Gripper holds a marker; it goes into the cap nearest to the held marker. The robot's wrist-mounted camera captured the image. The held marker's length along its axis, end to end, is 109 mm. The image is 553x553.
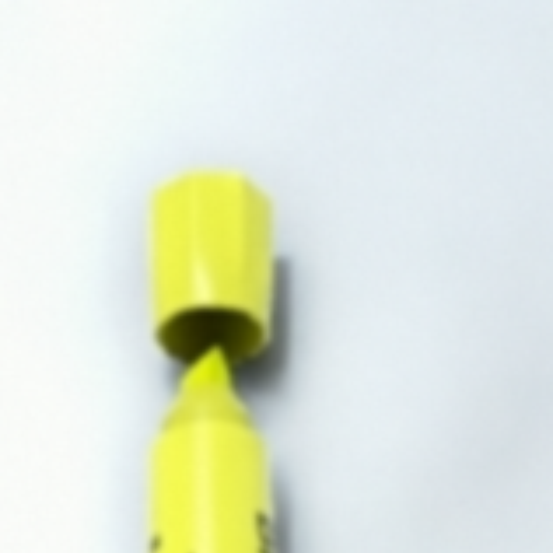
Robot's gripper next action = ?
It's lined up and straight, so push it straight in.

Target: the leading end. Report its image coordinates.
[207, 353]

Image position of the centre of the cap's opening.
[211, 336]

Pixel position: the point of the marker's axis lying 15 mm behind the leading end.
[210, 445]

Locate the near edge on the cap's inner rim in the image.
[210, 306]

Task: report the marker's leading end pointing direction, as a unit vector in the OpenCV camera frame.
[-0.05, -0.78, 0.62]

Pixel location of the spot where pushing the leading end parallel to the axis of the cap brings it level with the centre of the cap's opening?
[207, 337]

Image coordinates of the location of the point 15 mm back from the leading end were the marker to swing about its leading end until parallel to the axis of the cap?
[208, 446]
